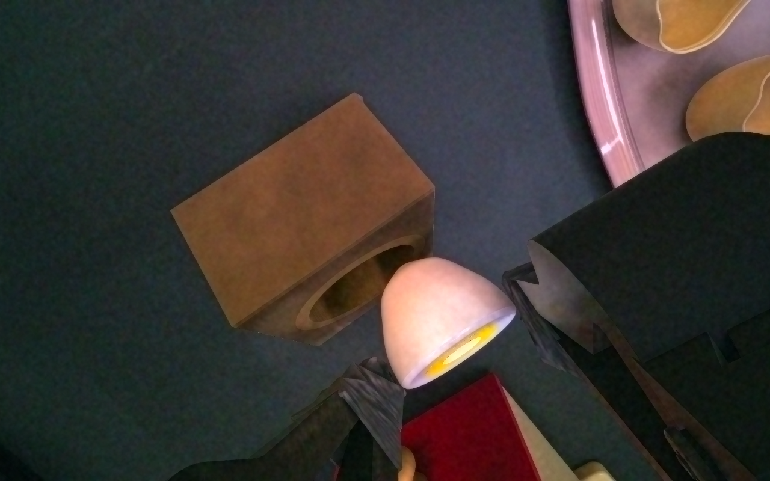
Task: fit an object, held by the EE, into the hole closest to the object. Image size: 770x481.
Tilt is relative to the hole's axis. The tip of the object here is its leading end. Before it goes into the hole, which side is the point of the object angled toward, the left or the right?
It's angled toward the right.
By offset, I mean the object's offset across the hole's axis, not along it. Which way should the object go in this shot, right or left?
It should go left.
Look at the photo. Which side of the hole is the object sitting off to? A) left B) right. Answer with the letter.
B
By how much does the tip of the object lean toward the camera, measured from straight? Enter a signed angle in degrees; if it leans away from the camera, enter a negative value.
-8.6°
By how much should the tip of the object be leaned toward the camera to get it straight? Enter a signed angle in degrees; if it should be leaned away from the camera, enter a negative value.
8.6°
